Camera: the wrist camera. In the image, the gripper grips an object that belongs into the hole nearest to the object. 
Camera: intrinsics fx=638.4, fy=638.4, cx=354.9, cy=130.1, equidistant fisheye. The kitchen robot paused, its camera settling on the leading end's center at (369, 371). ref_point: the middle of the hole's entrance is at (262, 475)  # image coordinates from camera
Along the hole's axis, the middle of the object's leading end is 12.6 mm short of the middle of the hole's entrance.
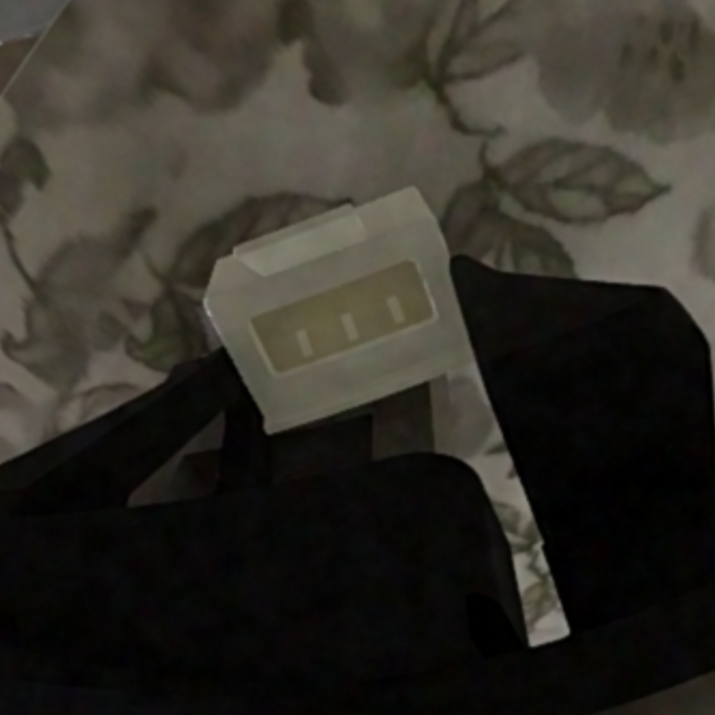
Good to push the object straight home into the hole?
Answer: Not yet. Turn the object 8 deg clockwise, as seen from its back end. Move the object 32.5 mm to the left. Then slide it straight in.

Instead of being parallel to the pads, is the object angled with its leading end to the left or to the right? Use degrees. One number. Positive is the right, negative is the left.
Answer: -1

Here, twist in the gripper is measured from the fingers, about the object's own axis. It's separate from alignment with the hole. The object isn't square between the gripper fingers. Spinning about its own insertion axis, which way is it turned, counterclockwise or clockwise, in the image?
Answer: counterclockwise

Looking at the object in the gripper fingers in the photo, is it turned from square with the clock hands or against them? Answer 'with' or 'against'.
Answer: against

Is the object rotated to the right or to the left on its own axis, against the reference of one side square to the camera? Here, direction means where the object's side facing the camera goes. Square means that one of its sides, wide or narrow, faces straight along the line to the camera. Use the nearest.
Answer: Left

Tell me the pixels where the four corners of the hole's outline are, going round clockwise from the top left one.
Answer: (181, 455), (374, 411), (370, 497), (148, 532)

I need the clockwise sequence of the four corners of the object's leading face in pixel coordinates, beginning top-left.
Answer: (271, 377), (460, 308), (486, 358), (267, 436)

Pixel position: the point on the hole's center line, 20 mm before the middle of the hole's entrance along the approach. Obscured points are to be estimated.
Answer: (222, 410)

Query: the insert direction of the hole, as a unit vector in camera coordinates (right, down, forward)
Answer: [0.36, 0.91, 0.19]

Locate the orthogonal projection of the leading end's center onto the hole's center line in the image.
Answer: (238, 436)

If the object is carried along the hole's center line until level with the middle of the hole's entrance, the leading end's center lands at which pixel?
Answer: (389, 412)

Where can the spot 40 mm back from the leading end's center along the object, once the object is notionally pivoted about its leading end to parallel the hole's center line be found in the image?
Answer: (299, 213)
